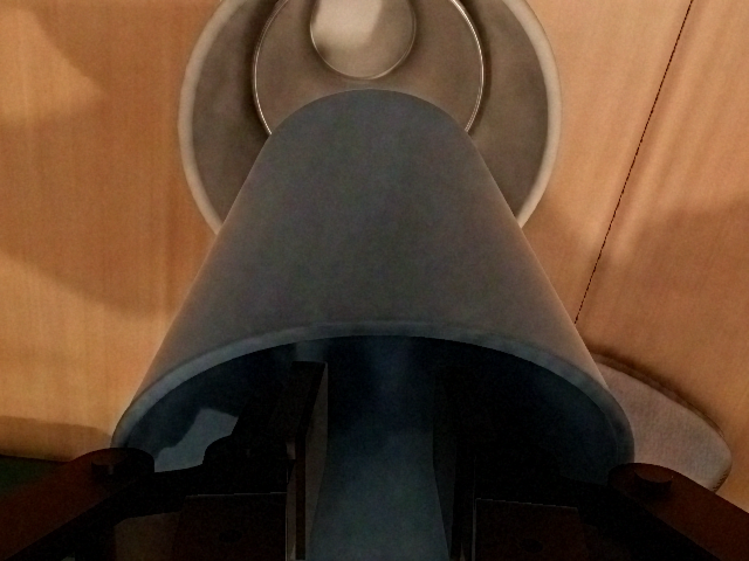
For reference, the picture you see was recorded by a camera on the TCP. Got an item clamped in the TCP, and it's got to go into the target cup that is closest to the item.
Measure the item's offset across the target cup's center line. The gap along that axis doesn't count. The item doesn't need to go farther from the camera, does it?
No, it doesn't.

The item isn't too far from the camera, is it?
Yes, it is.
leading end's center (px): [368, 179]
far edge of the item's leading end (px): [374, 258]
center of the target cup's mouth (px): [371, 144]

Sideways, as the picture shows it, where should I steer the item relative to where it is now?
Further right

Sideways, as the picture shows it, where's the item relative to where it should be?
Too far left

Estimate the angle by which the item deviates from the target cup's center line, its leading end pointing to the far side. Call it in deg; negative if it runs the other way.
-13.6
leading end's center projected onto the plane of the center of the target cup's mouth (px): [368, 164]
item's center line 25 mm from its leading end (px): [369, 254]
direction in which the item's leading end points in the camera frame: [-0.01, -0.72, 0.69]
